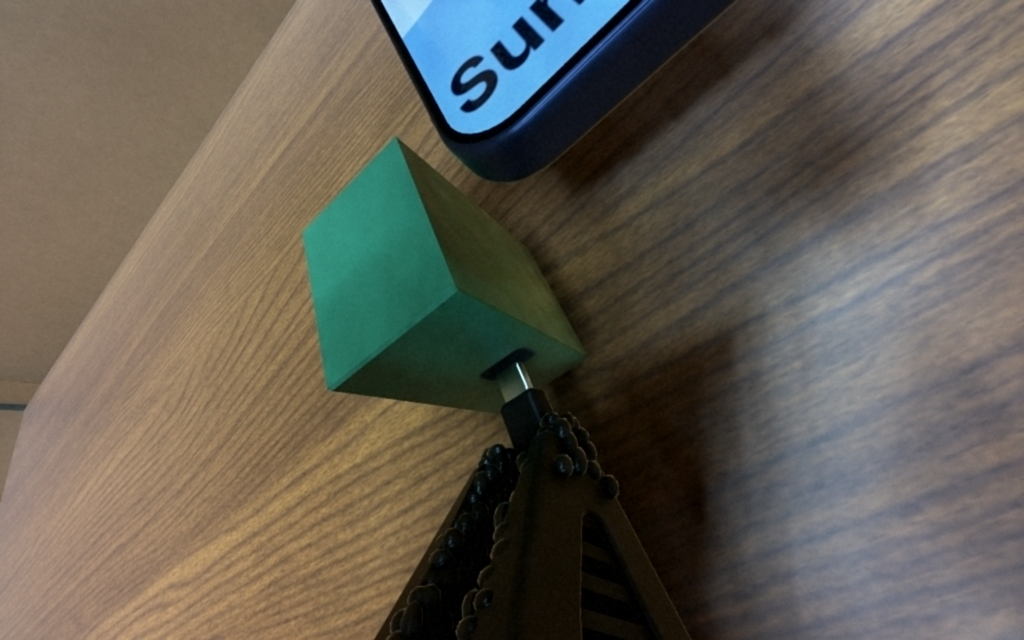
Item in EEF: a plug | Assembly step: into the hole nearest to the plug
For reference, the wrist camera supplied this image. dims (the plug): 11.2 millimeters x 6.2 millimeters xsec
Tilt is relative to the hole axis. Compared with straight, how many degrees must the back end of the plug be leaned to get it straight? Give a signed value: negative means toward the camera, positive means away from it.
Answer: -5.1°

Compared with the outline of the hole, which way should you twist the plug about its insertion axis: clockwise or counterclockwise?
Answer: Twist it clockwise.
